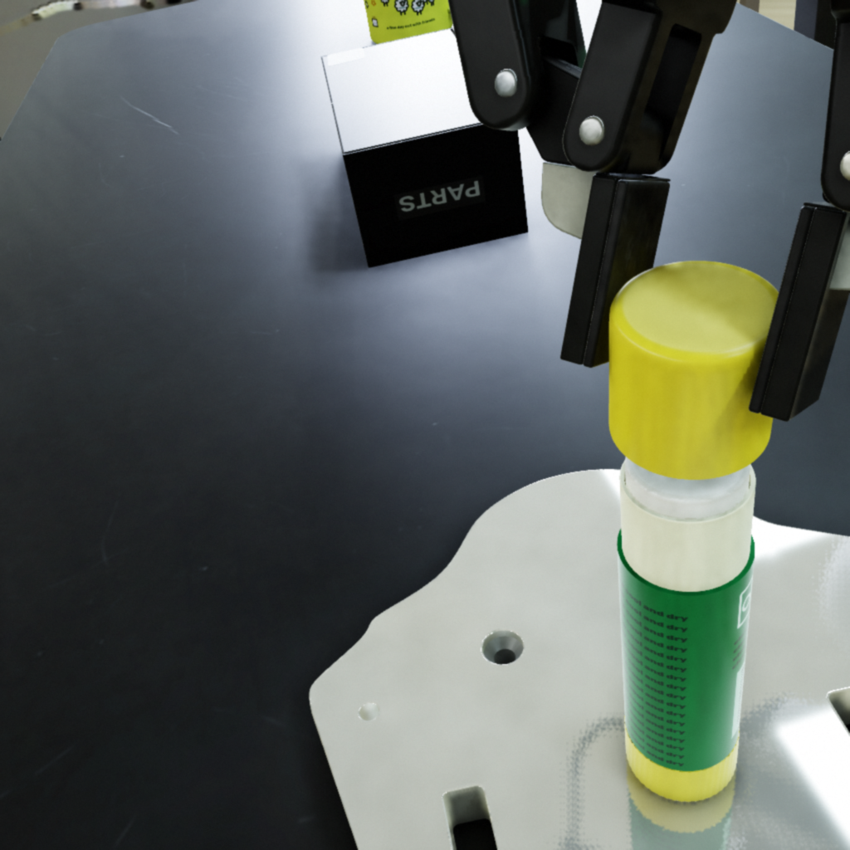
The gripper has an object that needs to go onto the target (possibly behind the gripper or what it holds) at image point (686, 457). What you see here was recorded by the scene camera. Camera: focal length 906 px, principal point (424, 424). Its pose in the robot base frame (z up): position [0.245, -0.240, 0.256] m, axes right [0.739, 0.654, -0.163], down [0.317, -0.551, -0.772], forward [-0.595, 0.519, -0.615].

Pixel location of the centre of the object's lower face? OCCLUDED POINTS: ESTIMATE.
(688, 423)
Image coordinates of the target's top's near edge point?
(685, 500)
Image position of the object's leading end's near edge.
(686, 480)
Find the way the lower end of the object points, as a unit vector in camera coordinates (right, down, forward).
[0.14, 0.72, 0.68]
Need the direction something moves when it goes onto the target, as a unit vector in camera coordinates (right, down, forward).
[0.16, 0.77, 0.61]
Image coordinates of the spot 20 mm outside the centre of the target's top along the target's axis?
(688, 378)
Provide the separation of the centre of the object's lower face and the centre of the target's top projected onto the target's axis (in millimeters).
7 mm
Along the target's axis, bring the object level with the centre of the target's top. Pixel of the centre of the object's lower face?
(687, 450)
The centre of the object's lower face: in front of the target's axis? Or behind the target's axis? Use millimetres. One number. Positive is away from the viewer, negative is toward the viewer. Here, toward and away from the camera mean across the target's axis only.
2
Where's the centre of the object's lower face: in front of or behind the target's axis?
behind
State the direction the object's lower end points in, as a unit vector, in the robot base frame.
[-0.07, 0.05, -1.00]
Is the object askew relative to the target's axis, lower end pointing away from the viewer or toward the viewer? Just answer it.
away
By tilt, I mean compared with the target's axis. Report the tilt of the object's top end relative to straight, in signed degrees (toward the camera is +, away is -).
+4°
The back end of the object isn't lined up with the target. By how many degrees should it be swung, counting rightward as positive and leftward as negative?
-2°
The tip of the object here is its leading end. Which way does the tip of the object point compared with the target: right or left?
Left
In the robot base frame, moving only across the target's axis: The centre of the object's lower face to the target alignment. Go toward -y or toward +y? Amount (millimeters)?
-y, 2 mm
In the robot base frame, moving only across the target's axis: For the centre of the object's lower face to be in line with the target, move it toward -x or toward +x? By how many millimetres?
+x, 1 mm
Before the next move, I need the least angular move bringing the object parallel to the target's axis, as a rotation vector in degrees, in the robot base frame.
[-3, -4, 0]
